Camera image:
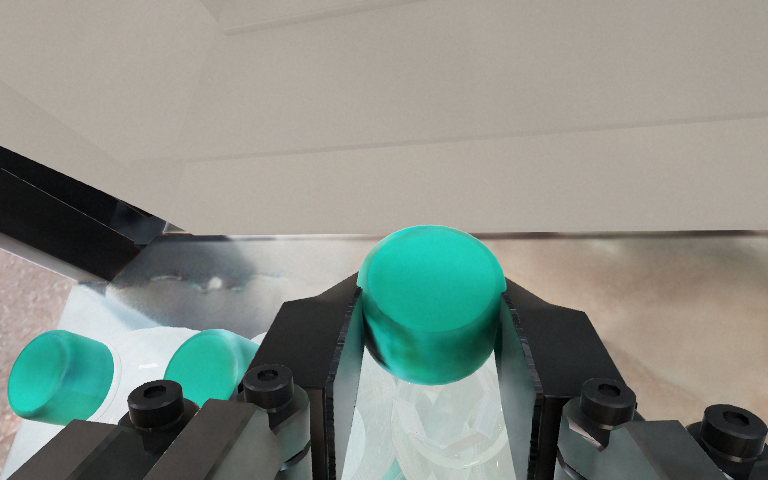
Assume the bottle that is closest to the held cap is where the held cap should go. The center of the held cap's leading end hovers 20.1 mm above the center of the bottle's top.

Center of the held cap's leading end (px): (429, 322)
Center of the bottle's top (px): (439, 394)
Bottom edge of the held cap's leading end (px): (432, 386)
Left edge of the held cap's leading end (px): (361, 318)
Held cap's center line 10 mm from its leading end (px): (430, 298)
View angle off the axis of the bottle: 19°
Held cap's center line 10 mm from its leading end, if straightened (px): (415, 309)
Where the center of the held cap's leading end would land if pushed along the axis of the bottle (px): (452, 345)

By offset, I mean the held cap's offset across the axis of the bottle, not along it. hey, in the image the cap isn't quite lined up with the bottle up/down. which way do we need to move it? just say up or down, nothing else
down

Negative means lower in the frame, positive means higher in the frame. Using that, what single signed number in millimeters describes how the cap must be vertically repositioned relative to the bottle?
-12.0 mm

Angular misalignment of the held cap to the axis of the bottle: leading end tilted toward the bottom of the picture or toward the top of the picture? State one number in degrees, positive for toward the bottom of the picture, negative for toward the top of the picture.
14

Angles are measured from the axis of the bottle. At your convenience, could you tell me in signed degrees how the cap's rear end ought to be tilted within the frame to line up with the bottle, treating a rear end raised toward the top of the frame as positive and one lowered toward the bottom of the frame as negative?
-14°
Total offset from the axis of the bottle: 12.6 mm
